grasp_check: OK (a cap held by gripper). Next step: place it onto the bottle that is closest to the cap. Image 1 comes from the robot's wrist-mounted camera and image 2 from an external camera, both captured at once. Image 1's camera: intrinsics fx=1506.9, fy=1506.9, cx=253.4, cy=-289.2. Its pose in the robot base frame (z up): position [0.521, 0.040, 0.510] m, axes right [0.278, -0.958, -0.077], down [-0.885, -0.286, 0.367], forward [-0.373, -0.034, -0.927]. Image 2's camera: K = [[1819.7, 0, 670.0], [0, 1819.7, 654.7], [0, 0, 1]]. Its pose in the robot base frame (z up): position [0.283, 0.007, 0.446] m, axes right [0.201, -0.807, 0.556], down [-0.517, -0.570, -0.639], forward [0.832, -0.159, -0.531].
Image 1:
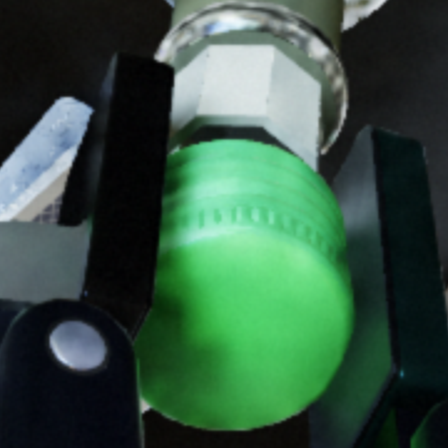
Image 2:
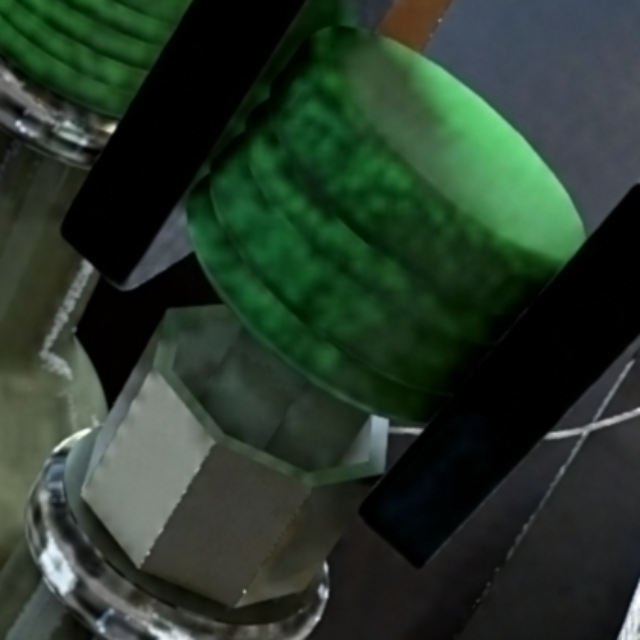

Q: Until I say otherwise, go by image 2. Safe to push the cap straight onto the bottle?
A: Not yet. Tilt the cap's tail end 6.6° left and 5.5° closer to the camera, pivoting on its leading end. Then push it straight on.
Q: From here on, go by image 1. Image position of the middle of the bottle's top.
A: (234, 183)
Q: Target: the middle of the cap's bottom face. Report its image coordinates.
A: (227, 231)
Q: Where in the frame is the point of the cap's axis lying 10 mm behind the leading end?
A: (231, 290)
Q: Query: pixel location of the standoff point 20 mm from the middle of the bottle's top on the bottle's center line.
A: (217, 309)
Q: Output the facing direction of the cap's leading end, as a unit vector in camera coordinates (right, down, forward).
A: [-0.05, -0.30, 0.95]
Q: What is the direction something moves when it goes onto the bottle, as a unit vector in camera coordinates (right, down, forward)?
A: [0.08, -0.37, 0.93]
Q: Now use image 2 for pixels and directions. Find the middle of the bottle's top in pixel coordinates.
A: (275, 391)
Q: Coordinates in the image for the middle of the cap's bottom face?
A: (323, 311)
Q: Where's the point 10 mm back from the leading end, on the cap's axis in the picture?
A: (402, 214)
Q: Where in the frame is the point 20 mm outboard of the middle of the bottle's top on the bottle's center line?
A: (398, 192)
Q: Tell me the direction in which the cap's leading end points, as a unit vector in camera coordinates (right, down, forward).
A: [-0.65, 0.63, 0.42]
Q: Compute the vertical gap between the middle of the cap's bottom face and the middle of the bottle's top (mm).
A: 8.3
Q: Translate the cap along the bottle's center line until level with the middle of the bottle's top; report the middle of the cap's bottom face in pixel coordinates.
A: (275, 390)
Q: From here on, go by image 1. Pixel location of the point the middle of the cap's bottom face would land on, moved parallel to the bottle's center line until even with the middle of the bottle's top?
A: (234, 182)
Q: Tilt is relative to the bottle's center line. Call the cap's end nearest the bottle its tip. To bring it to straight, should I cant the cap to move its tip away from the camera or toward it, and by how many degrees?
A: Tip toward the camera, 5.2°
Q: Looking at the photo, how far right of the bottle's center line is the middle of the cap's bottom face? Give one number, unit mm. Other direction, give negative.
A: -0.1
